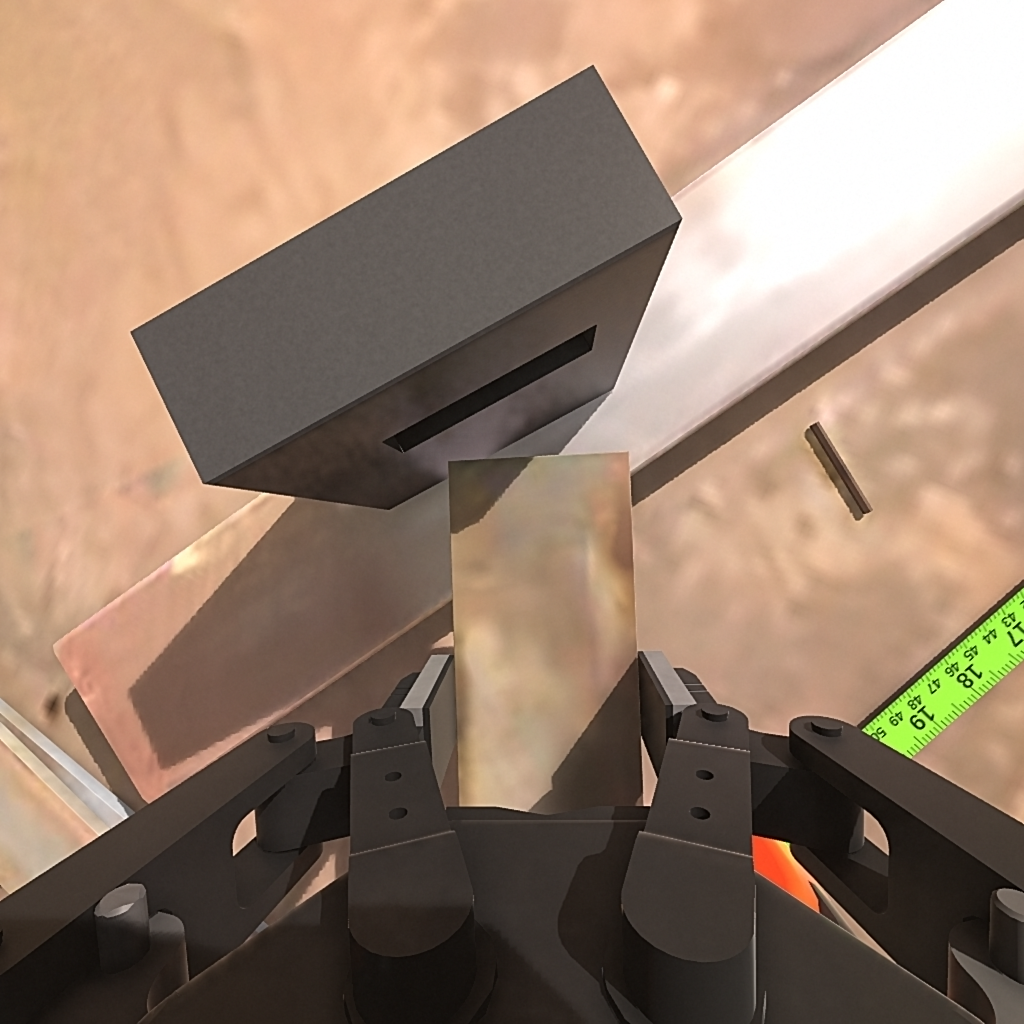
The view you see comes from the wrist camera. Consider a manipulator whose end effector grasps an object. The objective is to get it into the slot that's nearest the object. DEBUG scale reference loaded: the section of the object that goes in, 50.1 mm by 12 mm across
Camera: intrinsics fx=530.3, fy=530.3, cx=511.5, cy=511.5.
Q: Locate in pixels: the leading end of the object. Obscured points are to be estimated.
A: (537, 458)
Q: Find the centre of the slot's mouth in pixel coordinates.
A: (492, 393)
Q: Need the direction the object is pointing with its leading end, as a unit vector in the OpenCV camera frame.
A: [-0.05, -1.00, 0.03]
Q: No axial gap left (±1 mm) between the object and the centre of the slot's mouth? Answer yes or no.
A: no
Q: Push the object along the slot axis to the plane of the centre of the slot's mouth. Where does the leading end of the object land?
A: (512, 410)
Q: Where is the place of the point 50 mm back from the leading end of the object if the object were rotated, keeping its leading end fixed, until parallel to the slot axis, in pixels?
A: (621, 615)
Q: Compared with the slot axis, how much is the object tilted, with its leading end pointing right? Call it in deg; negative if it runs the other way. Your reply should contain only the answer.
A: 25
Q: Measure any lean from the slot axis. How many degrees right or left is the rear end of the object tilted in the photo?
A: 25° left.
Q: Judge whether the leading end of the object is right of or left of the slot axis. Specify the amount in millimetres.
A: right, 2.4 mm
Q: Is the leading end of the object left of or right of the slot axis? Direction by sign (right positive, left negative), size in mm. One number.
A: 2.4
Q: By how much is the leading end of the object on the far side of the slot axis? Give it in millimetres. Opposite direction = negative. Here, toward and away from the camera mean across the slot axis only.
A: 24.9
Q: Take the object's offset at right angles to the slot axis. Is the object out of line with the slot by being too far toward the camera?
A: No
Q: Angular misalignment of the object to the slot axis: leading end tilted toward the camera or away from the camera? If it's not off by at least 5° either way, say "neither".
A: neither
